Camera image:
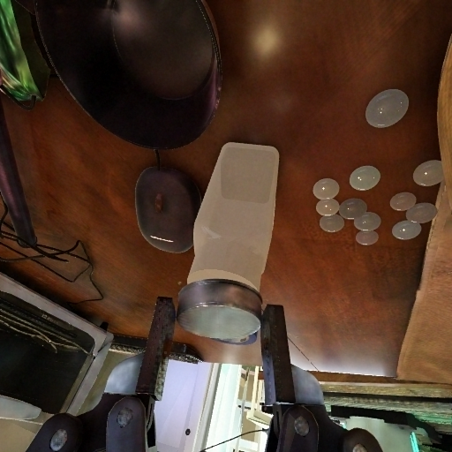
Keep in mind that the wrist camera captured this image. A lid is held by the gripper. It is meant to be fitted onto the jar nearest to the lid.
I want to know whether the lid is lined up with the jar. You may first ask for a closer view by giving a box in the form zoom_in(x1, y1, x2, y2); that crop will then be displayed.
zoom_in(160, 220, 300, 360)
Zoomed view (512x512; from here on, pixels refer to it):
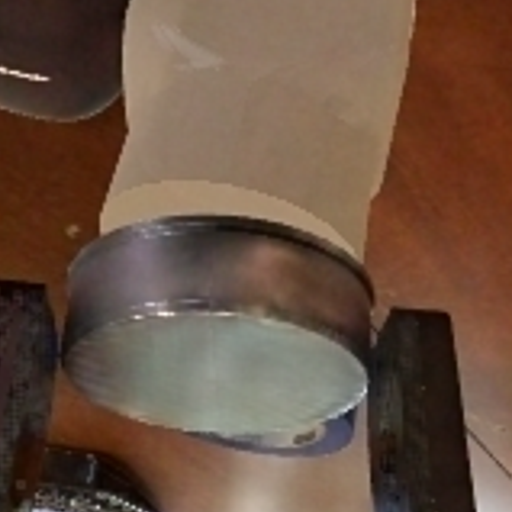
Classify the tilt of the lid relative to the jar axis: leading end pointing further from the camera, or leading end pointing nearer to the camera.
further
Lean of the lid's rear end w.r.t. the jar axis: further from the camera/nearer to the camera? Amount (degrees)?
2.3° nearer
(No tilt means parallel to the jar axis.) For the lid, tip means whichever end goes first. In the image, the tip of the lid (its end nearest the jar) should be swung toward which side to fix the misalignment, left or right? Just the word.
right
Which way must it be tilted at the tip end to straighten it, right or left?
right
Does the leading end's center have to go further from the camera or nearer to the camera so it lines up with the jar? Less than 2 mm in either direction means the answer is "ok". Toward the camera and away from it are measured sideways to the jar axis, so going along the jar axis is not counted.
nearer
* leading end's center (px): (220, 294)
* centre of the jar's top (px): (228, 255)
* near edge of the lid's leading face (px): (238, 214)
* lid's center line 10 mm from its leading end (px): (215, 364)
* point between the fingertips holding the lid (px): (219, 308)
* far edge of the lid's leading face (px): (207, 356)
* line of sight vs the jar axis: 63.8°
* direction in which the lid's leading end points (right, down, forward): [0.05, -0.73, 0.68]
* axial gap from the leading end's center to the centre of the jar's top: 3.7 mm
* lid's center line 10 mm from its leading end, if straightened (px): (204, 363)
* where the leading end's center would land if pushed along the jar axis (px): (226, 270)
